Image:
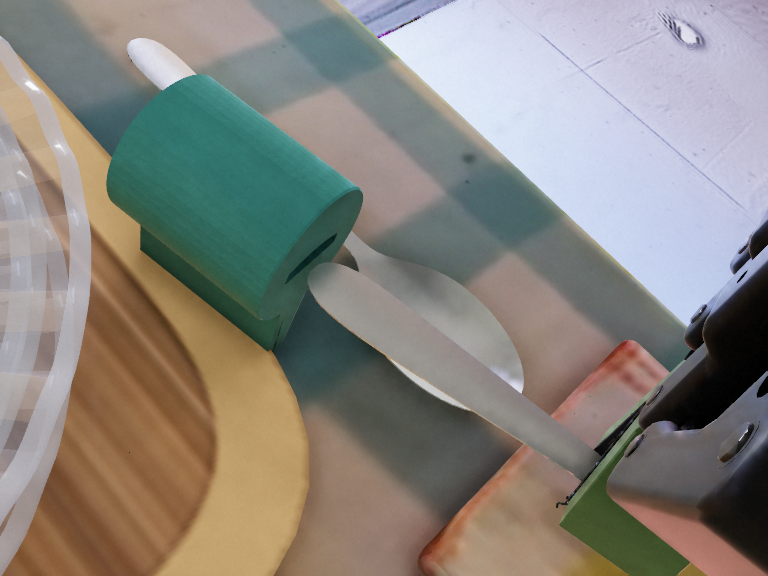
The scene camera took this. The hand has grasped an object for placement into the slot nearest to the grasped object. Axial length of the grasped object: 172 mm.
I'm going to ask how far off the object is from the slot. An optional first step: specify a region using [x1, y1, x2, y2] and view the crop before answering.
[250, 150, 560, 460]
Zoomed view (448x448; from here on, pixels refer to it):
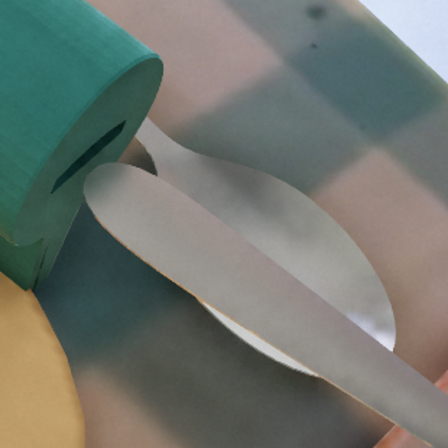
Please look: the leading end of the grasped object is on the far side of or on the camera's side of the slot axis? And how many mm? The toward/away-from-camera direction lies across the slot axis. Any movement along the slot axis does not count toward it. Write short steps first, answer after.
Leading end at (92, 171), slot at (90, 153)
Gap along the axis ≈ 2.7 mm
Pushed straight in, it lands at (79, 161)
Its miss has a component of 3.9 px towards the camera
Scale that way ≈ 1.51 px/mm
Offset = 3.9 / 1.51 = 2.6 mm
=> 2.6 mm to the camera's side
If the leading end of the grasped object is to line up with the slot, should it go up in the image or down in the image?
up
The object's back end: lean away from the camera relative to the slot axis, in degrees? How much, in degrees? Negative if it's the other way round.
-2
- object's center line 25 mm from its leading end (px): (215, 265)
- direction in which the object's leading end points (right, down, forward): [-0.79, -0.59, 0.19]
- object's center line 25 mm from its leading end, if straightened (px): (215, 266)
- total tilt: 2 degrees
